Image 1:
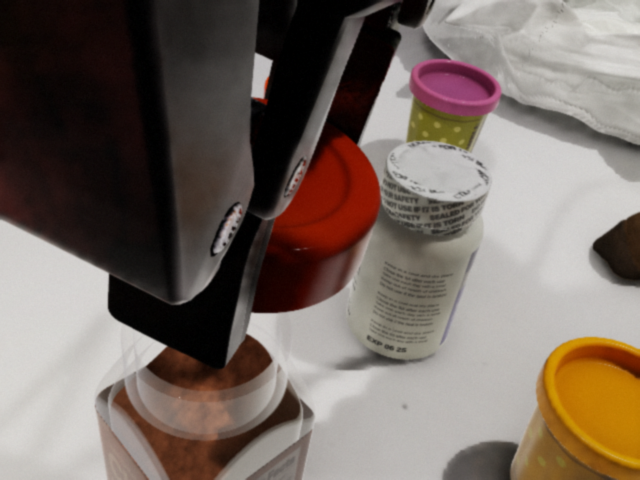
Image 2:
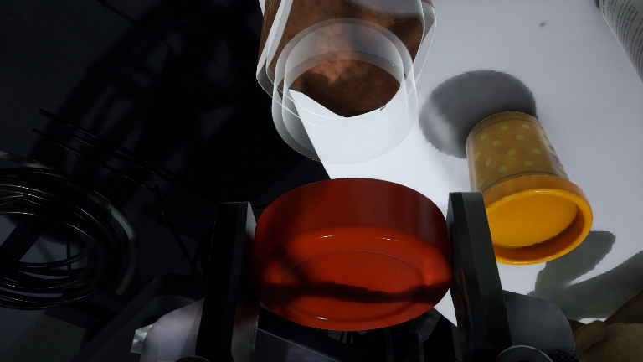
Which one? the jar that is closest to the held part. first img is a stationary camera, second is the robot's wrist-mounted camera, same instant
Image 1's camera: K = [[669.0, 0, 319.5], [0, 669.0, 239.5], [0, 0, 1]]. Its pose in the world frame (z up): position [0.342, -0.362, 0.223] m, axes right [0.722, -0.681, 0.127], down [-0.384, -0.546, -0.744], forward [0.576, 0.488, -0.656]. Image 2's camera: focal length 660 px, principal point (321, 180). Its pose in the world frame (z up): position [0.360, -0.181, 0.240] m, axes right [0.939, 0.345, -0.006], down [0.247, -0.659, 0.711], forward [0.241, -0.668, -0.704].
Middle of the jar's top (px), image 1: (208, 329)
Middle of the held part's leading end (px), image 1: (250, 221)
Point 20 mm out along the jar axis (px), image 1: (210, 265)
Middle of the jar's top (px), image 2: (344, 112)
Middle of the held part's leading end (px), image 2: (350, 236)
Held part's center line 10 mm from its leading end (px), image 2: (351, 273)
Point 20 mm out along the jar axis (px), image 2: (346, 166)
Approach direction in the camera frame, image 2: [0.01, -0.71, 0.70]
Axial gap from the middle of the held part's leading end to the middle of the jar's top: 35 mm
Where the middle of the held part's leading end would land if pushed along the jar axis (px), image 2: (347, 135)
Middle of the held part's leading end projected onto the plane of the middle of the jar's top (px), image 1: (241, 341)
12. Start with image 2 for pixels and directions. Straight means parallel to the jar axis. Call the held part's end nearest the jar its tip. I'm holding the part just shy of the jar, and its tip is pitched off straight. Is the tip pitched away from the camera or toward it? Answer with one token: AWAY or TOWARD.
TOWARD
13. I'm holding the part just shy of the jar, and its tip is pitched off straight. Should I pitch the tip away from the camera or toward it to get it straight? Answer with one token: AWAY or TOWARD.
AWAY
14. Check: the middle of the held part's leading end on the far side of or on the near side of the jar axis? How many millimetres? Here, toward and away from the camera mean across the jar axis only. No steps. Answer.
8 mm to the far side
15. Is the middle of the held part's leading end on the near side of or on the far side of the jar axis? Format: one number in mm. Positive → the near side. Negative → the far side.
-8
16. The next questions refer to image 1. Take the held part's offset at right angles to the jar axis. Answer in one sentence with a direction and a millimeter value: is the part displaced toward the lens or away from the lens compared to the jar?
It is displaced 3 mm toward the lens.
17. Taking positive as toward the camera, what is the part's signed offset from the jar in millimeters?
+3 mm
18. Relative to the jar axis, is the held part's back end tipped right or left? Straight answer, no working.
Right
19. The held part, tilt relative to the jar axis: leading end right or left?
Left
